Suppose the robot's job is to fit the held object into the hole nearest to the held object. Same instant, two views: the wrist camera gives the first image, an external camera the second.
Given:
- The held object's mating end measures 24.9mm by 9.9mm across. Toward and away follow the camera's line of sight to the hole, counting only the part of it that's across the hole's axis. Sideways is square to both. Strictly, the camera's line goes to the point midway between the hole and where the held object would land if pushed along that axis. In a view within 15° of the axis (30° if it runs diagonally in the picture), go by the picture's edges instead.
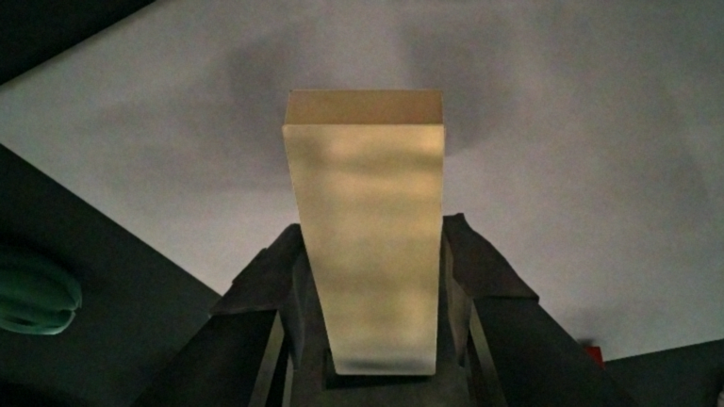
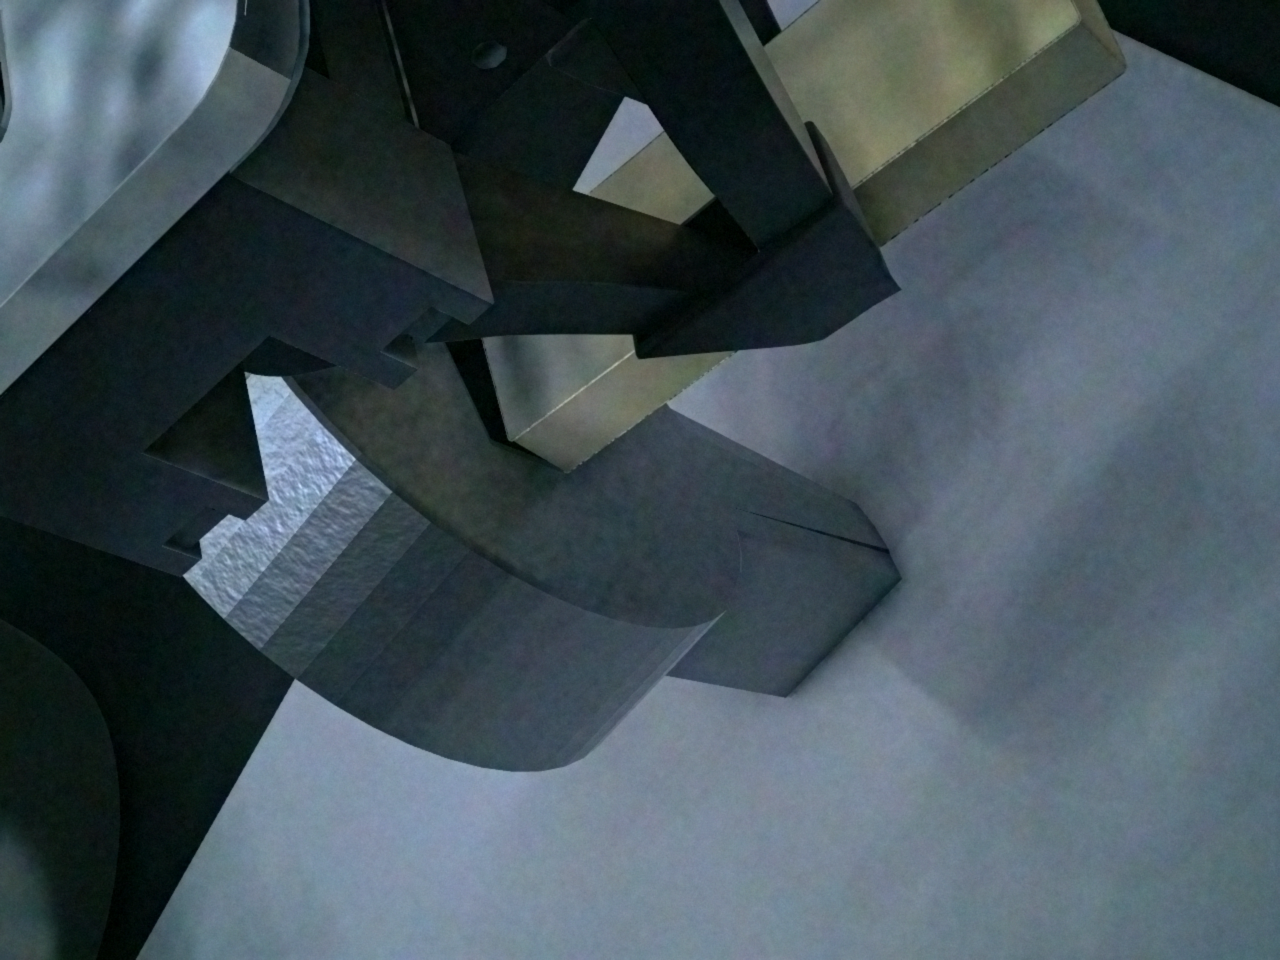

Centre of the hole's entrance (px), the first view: (375, 364)
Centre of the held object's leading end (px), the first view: (386, 358)
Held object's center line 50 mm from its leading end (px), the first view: (375, 222)
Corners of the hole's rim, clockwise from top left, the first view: (327, 349), (424, 339), (427, 380), (325, 389)
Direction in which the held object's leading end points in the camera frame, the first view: [0.07, 0.70, 0.71]
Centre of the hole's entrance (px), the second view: (491, 380)
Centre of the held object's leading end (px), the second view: (515, 382)
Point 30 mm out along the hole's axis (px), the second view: (649, 192)
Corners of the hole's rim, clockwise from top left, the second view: (423, 297), (492, 326), (562, 467), (491, 440)
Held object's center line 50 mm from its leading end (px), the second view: (851, 125)
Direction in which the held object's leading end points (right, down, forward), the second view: [-0.75, 0.54, 0.38]
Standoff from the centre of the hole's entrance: 2.8 mm
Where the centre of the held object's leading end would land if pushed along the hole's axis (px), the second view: (501, 399)
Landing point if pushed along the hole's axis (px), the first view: (388, 362)
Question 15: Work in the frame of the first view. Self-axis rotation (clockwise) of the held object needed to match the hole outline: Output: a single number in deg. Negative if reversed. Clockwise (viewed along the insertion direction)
-1.3
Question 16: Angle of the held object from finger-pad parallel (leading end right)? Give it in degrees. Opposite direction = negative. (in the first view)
+1.0
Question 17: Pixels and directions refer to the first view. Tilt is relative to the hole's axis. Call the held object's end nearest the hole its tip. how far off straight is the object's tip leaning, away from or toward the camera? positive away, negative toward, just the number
-3.3°
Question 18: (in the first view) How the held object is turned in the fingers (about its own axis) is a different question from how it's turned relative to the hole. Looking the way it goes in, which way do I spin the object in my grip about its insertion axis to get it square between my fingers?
Counterclockwise
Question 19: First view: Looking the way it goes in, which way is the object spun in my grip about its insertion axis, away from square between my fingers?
Clockwise
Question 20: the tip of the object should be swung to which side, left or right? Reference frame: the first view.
right
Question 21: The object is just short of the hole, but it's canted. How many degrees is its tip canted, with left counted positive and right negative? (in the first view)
+10.9°
